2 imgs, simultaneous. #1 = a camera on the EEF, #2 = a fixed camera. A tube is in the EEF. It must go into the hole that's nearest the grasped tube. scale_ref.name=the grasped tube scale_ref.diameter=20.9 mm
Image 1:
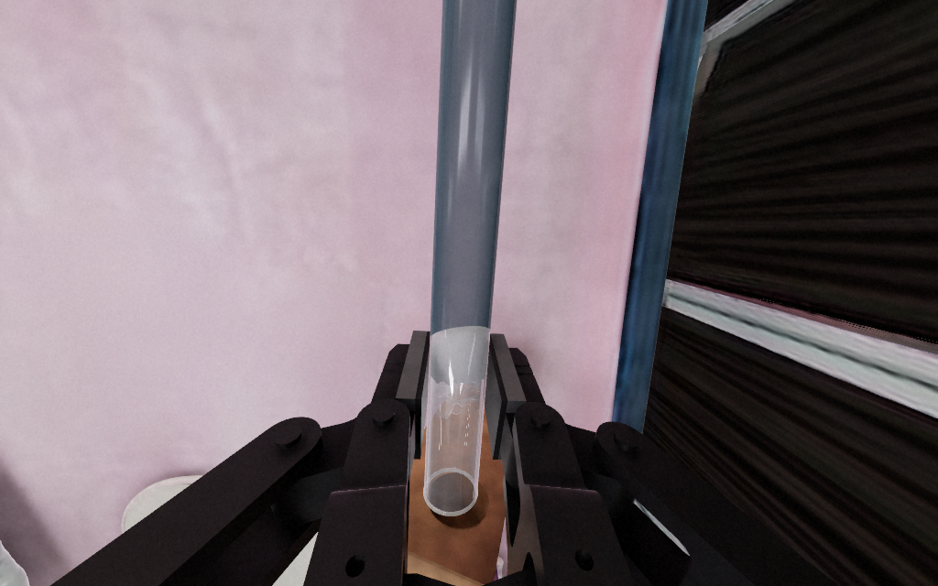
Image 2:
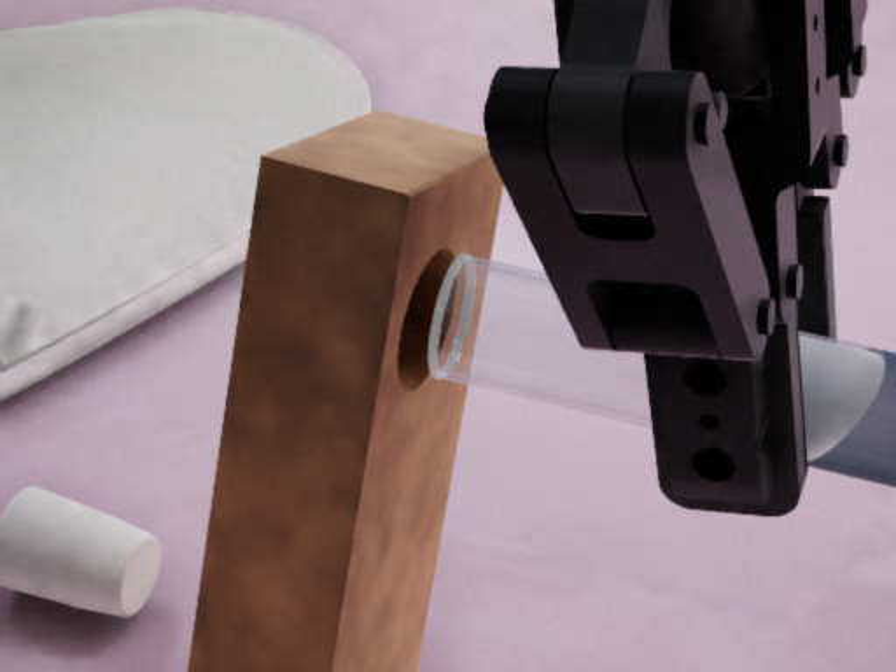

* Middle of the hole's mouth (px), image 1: (458, 497)
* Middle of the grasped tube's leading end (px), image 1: (450, 491)
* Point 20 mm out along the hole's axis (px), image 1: (466, 453)
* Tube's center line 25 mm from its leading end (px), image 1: (454, 434)
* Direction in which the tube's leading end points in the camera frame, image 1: [-0.06, 0.98, 0.20]
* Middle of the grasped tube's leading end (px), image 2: (447, 315)
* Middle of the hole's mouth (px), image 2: (427, 320)
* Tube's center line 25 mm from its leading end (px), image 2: (596, 350)
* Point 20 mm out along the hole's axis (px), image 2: (543, 352)
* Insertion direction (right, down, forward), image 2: [-0.92, -0.26, 0.30]
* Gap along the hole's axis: 2.0 mm
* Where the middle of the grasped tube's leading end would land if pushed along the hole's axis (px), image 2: (435, 311)
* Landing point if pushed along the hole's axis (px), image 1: (450, 496)
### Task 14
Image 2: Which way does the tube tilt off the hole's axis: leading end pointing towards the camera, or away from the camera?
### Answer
Towards
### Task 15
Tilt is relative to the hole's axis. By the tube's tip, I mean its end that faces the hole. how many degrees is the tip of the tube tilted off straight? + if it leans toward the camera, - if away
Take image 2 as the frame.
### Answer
+5°
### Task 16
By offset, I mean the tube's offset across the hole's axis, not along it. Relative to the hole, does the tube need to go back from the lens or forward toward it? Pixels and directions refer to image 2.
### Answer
Forward toward the lens, 2.9 mm.
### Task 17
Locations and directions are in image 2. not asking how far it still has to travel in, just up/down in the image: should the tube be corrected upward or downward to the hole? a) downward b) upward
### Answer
a
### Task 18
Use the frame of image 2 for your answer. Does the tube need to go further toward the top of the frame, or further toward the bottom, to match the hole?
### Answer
Further toward the bottom
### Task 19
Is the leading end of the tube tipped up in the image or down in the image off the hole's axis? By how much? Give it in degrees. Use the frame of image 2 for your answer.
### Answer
2 degrees down
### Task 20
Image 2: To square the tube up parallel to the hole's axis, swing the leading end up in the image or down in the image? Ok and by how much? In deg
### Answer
2 degrees up
